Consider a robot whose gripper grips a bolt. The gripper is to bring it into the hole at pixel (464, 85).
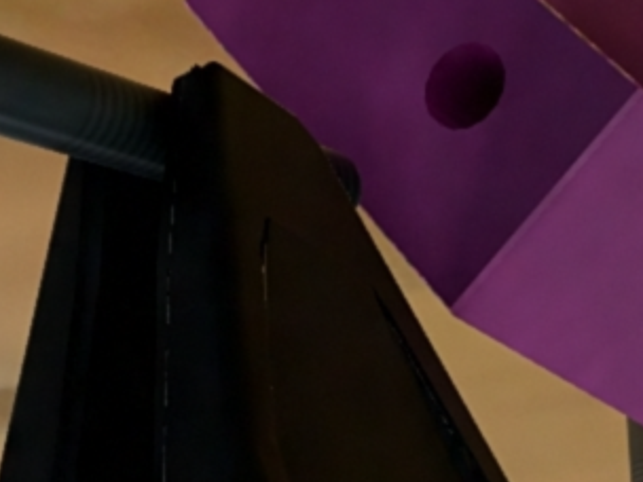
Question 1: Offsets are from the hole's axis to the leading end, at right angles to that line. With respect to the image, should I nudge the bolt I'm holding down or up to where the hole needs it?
up
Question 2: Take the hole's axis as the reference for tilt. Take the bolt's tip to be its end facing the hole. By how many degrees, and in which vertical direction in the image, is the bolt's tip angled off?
8° up
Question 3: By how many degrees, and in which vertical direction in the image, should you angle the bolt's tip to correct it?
8° down
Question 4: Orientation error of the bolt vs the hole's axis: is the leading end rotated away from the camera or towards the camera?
away
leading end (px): (334, 191)
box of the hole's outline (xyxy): [424, 42, 504, 129]
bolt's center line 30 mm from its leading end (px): (65, 105)
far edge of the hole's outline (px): (433, 65)
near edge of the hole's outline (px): (496, 105)
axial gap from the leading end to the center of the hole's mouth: 10.6 mm
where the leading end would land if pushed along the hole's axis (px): (406, 235)
